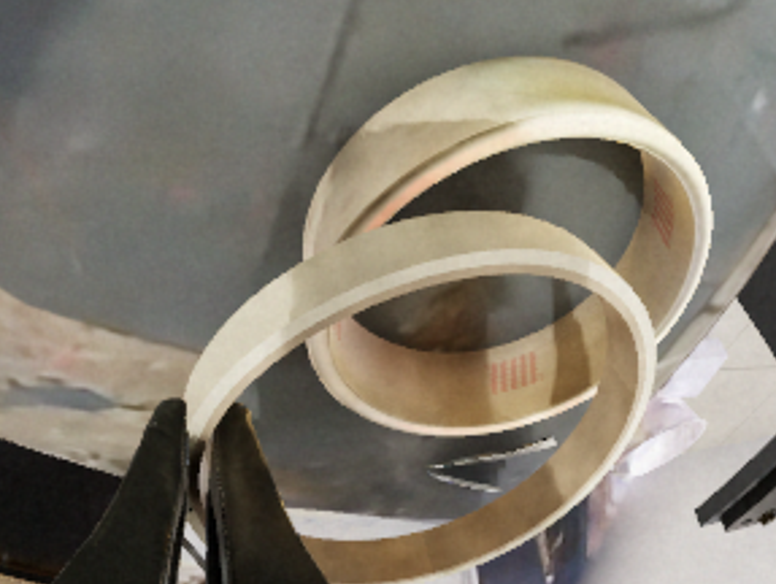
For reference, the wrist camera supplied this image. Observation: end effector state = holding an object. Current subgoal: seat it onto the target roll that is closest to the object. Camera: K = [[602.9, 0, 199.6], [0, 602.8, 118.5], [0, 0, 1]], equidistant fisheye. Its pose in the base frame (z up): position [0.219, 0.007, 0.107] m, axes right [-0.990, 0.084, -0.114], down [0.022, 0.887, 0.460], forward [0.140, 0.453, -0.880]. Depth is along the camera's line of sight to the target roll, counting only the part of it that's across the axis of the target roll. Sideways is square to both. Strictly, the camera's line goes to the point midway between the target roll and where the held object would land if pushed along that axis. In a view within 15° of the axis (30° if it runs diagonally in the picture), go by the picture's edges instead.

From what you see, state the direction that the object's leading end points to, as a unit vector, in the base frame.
[0.10, 0.17, -0.98]

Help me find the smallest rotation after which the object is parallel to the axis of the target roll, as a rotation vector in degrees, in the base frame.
[-10, 6, 0]

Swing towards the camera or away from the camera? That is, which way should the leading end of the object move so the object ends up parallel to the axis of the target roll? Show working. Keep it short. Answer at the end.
Leading end at [418, 421]
10 mm back along its center line: [432, 460]
If it were straight, that would be at [425, 467]
The difference has a component of 3.3 px towards the camera
At about 2.66 px/mm, that's 3.3 / 2.66 = 1.2 mm
Its back end leans asin(1.2 / 10) = 7° that way, so its leading end points away from the camera
So: Towards

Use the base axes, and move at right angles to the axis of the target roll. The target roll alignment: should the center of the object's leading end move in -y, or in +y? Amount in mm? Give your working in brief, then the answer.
Move right ≈ 25.5 mm, along [-0.93, -0.37, 0.00]
Move away from the camera ≈ 2.1 mm, along [-0.37, 0.93, 0.00]
y: 25.5 × -0.37 + 2.1 × 0.93 = -7.5 mm
So: -y, 7.5 mm

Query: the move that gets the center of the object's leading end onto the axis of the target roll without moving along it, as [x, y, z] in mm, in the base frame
[-24.4, -7.6, 0.0]

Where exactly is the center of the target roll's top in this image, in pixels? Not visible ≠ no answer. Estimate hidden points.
[525, 313]

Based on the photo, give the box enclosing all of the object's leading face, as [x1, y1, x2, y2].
[180, 211, 623, 548]

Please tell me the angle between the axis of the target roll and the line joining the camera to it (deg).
51 deg

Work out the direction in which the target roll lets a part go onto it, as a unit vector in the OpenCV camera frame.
[0.11, -0.46, 0.88]

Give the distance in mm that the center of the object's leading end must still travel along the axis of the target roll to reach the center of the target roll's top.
18.6 mm

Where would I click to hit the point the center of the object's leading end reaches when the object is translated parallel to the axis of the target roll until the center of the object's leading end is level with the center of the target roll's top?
[406, 347]
